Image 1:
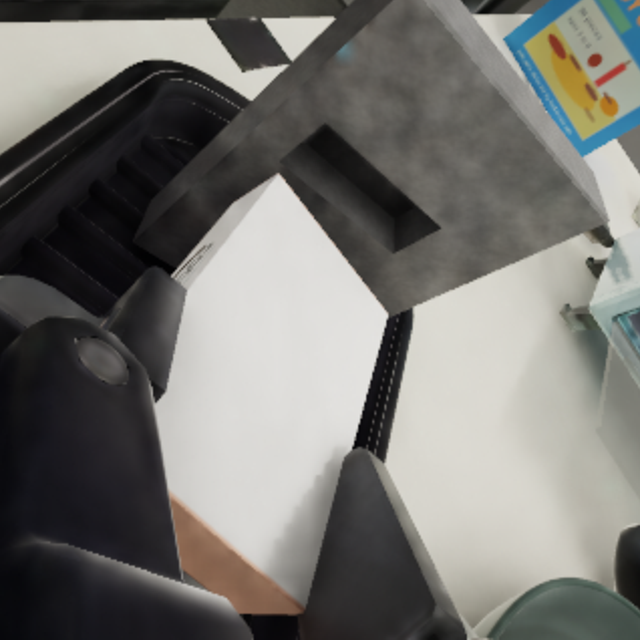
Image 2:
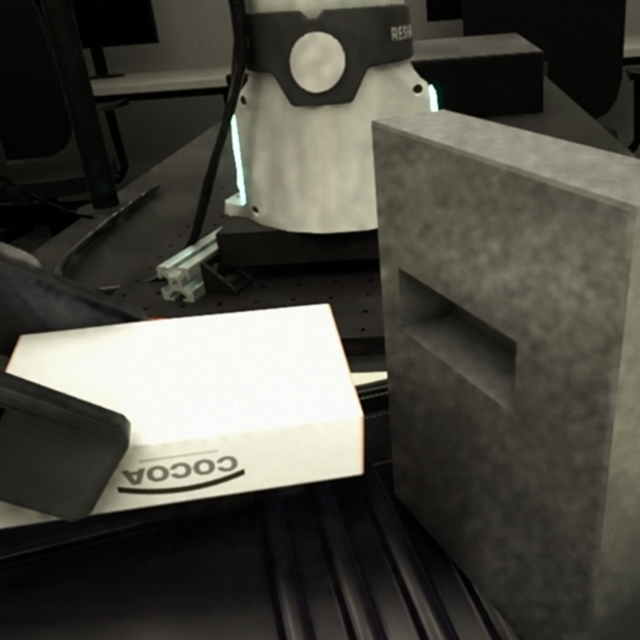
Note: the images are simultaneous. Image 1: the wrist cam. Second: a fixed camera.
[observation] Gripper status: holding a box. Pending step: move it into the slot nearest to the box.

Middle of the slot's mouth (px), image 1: (363, 196)
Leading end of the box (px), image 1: (312, 259)
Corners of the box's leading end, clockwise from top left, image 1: (232, 203), (279, 172), (389, 314), (340, 332)
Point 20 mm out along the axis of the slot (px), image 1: (358, 248)
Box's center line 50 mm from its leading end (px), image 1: (233, 413)
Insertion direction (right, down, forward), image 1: [0.13, -0.78, 0.62]
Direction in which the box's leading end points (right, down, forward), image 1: [0.30, -0.58, 0.76]
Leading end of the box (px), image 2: (345, 381)
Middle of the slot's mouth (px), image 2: (451, 334)
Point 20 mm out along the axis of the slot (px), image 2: (376, 359)
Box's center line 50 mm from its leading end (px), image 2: (119, 408)
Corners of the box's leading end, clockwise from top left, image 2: (329, 303), (363, 414), (364, 475), (330, 356)
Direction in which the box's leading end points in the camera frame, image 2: [0.97, -0.10, 0.22]
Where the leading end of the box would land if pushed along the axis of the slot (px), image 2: (433, 351)
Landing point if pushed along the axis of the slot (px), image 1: (322, 194)

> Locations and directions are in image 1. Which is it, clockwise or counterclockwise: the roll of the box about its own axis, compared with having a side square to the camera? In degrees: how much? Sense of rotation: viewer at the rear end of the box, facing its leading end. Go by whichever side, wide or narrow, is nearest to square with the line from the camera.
Clockwise, 30°

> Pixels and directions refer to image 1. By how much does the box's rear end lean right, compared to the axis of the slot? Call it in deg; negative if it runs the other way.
-10

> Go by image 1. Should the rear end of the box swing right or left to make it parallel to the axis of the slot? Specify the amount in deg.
Right, 10°

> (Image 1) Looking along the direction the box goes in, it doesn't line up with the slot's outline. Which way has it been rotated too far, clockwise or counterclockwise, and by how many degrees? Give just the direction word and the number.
clockwise 5

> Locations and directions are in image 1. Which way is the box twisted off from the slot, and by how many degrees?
Clockwise, 5°

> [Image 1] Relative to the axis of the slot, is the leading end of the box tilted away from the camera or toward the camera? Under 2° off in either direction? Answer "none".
Away

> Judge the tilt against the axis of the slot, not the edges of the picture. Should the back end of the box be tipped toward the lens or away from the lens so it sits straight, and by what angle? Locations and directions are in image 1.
Away from the lens, 13°

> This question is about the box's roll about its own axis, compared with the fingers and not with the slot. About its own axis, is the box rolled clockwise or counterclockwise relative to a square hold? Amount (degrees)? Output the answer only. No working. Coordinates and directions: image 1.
Clockwise, 6°

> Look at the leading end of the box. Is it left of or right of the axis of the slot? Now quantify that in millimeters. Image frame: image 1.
Left, 11.4 mm

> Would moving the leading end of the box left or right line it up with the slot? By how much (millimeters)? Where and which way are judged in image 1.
Right, 11.4 mm

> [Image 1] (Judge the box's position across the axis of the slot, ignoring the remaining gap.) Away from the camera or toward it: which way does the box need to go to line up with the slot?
toward

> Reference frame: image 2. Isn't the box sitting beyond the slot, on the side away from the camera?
Yes

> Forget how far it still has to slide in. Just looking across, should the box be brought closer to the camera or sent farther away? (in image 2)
closer

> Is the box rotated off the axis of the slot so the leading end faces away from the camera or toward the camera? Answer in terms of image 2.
Toward
